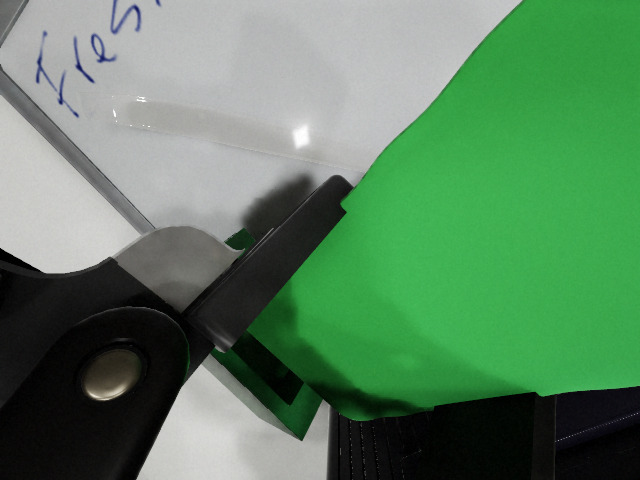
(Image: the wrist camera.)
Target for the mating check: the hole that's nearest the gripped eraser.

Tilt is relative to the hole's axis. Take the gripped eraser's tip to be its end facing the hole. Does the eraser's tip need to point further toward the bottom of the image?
No
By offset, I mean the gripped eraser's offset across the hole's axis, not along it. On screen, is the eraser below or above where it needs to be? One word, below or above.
below
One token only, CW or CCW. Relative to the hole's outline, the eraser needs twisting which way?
CCW
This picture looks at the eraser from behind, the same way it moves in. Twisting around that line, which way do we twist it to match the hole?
Counterclockwise.
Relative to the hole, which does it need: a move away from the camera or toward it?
toward
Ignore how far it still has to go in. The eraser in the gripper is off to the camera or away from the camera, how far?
Away from the camera, 5.6 mm.
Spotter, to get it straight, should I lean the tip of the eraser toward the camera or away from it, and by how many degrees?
Toward the camera, 6°
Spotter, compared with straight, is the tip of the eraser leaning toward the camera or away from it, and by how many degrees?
Away from the camera, 6°
